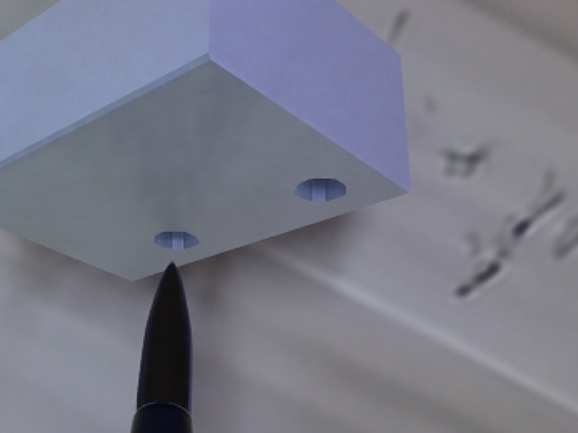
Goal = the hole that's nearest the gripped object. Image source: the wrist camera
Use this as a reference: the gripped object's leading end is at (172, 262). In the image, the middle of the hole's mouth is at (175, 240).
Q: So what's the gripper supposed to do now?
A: Tilt the gripped object's tail end 23° away from the camera, pivoting on its leading end. Then push it straight in.
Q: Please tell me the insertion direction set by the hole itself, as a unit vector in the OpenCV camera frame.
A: [0.05, -0.90, 0.44]
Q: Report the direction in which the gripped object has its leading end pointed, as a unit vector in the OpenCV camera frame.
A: [0.05, -0.65, 0.76]
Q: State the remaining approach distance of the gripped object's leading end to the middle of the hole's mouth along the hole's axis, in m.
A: 0.0046 m
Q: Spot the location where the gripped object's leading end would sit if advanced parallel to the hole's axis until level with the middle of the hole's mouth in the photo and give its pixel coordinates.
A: (173, 239)
